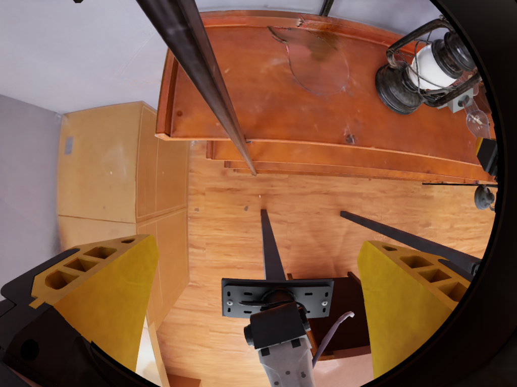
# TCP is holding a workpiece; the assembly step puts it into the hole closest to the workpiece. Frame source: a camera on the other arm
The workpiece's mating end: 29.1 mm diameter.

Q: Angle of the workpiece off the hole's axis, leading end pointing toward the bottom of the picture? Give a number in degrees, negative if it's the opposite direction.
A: -13

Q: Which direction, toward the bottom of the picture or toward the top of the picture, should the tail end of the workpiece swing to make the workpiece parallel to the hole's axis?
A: Up

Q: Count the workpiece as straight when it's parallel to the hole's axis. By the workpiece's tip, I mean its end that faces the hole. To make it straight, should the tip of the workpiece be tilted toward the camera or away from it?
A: The tip should be tilted 6° away from the camera.

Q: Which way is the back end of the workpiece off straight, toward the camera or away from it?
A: Away from the camera, by 6°.

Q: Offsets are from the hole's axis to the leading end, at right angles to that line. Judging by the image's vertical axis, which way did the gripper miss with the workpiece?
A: Up

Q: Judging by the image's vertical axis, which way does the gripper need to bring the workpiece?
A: Down

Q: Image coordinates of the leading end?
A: [467, 101]

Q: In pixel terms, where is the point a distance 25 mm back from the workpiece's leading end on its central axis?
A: [472, 111]

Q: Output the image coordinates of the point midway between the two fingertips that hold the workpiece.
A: [482, 139]

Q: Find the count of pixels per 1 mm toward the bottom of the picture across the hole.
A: 0.4

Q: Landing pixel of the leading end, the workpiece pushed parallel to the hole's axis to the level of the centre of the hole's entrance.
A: [465, 98]
